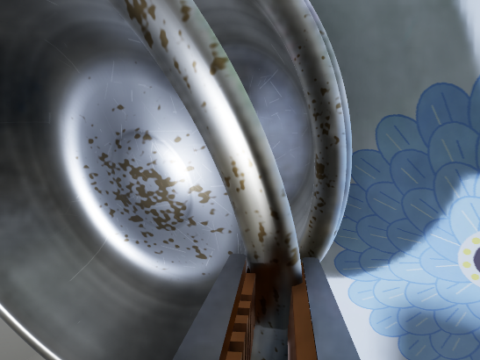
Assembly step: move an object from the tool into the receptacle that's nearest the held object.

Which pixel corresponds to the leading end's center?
[151, 182]
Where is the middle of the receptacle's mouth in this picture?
[176, 152]
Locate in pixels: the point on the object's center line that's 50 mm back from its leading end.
[39, 230]
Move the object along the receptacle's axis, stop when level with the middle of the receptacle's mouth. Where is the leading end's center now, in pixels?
[185, 172]
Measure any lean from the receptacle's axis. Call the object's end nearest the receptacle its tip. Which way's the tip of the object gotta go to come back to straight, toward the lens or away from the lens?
Toward
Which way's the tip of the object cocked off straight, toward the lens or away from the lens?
Away
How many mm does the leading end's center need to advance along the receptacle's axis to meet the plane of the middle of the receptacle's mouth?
20.1 mm
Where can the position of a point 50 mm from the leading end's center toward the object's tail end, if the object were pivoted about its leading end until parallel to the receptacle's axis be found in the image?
[23, 219]
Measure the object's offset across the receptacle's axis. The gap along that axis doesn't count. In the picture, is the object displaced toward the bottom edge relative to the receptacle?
Yes
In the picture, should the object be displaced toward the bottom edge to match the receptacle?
No
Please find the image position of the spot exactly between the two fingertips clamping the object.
[272, 284]
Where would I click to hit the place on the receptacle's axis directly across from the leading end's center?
[141, 159]
